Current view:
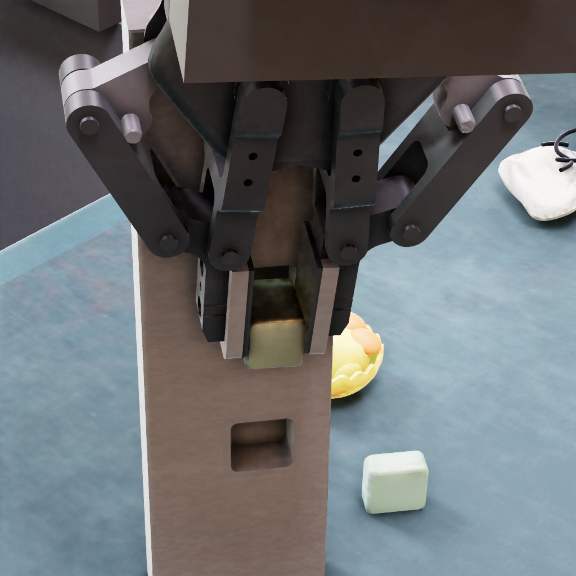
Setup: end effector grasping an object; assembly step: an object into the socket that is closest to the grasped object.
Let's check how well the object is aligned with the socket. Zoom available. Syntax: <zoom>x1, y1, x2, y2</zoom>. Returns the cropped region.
<zoom>200, 230, 330, 360</zoom>
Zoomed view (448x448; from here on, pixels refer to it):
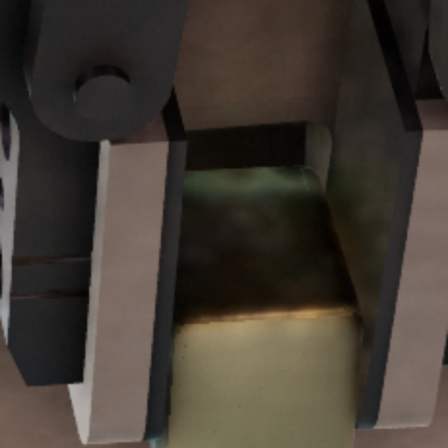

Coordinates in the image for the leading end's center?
(217, 245)

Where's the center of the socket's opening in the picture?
(216, 223)

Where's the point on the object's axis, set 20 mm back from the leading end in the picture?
(254, 378)

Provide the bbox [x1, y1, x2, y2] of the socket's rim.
[100, 118, 332, 327]

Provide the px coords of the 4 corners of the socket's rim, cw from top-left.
(100, 138), (332, 118), (329, 307), (101, 327)

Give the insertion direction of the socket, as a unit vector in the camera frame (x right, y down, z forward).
[-0.17, -0.57, 0.80]

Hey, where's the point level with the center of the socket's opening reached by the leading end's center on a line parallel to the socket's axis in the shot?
(212, 228)

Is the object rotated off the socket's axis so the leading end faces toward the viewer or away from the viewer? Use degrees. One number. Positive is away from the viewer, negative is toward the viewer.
-1

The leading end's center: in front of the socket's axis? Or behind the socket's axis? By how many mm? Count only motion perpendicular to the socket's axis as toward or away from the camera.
Behind, 0.4 mm

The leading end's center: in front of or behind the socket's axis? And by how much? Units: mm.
Behind, 0.4 mm

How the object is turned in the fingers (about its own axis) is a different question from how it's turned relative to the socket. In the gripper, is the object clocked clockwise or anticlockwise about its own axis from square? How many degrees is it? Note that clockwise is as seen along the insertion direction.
Anticlockwise, 1°

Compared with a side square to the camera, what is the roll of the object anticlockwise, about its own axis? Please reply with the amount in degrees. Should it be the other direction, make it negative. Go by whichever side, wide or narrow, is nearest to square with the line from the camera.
-16

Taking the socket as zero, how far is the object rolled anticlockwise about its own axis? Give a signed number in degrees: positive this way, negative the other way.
-3

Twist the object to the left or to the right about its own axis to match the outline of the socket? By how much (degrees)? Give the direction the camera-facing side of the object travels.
Left, 3°
